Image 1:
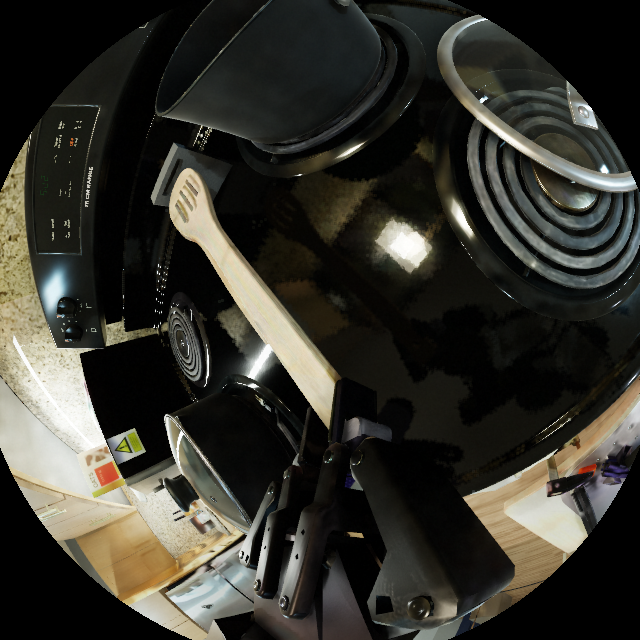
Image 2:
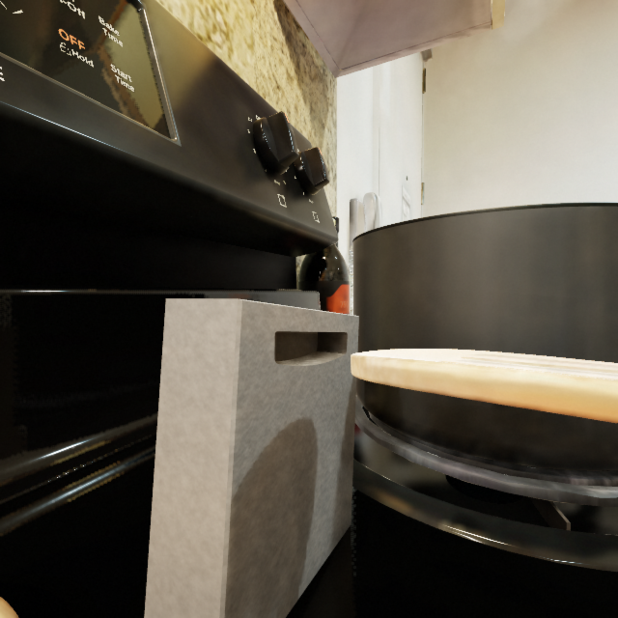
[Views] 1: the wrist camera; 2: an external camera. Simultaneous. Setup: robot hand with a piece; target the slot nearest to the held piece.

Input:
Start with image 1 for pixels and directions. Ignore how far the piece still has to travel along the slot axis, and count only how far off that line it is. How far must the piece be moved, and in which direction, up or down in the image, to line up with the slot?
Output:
3.5 mm up
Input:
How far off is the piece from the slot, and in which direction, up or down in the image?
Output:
3.5 mm down
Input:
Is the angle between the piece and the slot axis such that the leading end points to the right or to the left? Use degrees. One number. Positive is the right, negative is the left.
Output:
+1
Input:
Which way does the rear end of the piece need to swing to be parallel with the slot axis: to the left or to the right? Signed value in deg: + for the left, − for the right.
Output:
-1
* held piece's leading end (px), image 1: (176, 184)
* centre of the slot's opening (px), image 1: (173, 177)
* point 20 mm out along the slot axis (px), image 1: (177, 183)
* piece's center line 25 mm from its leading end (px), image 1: (182, 192)
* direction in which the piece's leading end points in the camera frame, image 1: [-0.62, -0.73, 0.28]
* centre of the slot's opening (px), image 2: (318, 348)
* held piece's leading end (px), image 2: (357, 361)
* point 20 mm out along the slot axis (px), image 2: (385, 353)
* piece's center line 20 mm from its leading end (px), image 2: (436, 368)
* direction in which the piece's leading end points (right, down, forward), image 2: [-0.88, 0.00, 0.47]
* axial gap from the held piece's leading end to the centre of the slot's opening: 13.2 mm
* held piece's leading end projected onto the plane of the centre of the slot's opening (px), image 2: (314, 357)
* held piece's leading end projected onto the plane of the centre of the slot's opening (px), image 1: (174, 179)
